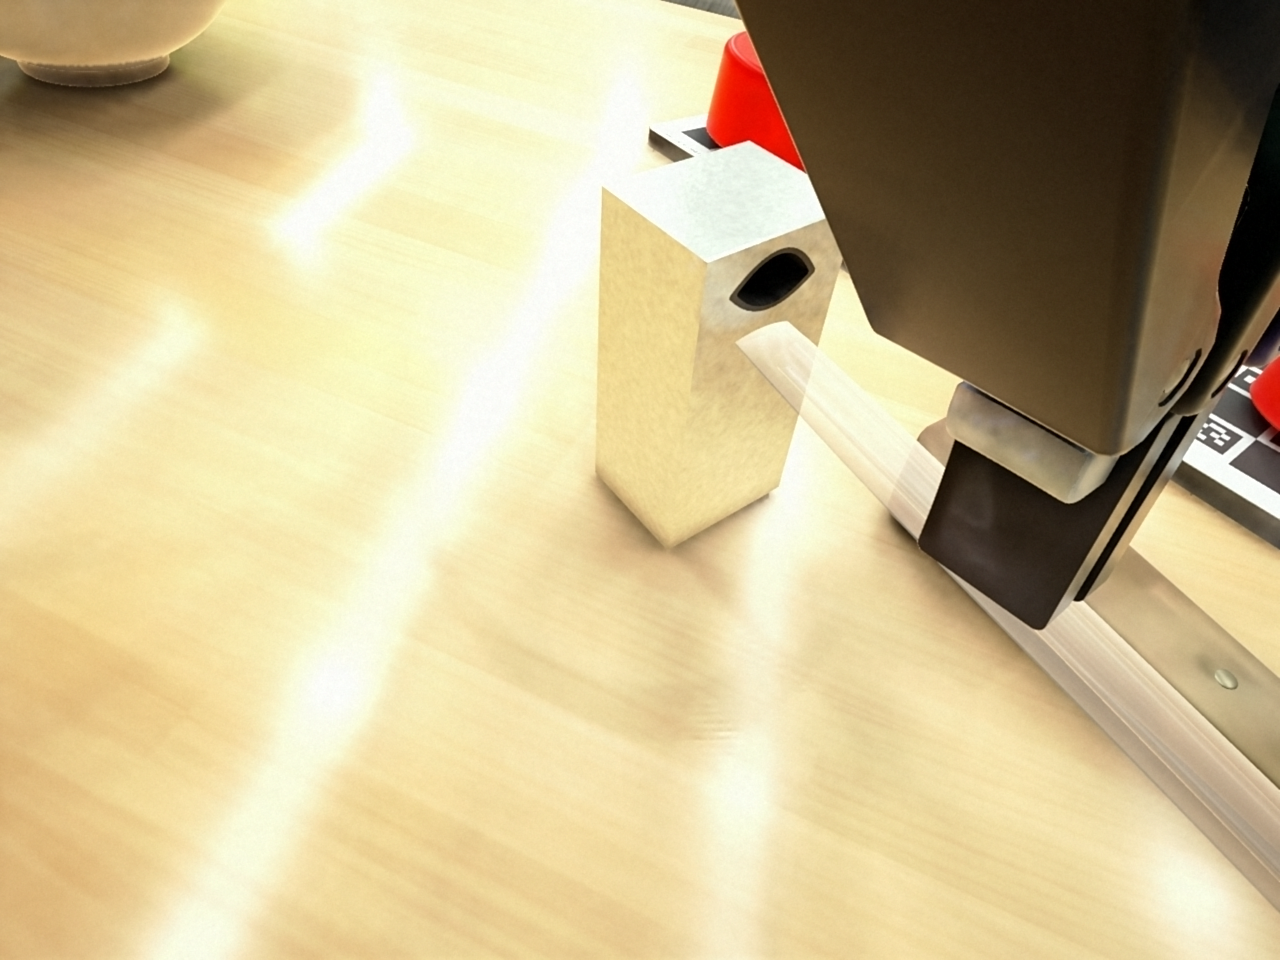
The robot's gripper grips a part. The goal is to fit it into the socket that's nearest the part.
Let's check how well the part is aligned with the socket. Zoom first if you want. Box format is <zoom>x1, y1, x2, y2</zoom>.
<zoom>600, 140, 1030, 570</zoom>
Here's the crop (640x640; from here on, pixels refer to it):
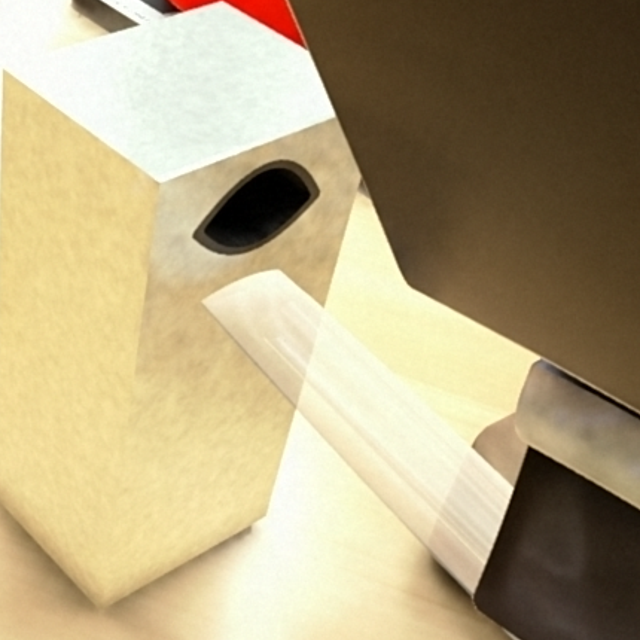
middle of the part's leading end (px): (241, 284)
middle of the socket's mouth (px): (259, 208)
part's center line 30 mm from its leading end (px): (413, 456)
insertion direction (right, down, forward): [-0.59, -0.61, 0.52]
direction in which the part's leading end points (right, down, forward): [-0.58, -0.71, 0.39]
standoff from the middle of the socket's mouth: 3.2 mm
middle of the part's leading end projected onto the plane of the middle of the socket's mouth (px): (223, 271)
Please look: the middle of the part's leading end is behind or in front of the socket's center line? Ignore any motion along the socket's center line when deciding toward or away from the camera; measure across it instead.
behind
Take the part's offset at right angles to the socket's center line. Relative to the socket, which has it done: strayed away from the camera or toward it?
away
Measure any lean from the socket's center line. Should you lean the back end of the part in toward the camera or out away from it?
toward
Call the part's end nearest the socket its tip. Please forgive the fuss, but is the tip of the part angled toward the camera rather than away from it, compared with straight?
Yes
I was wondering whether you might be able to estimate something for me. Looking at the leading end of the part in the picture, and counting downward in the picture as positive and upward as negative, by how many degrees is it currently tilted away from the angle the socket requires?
-6.8°
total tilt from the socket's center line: 9.6°
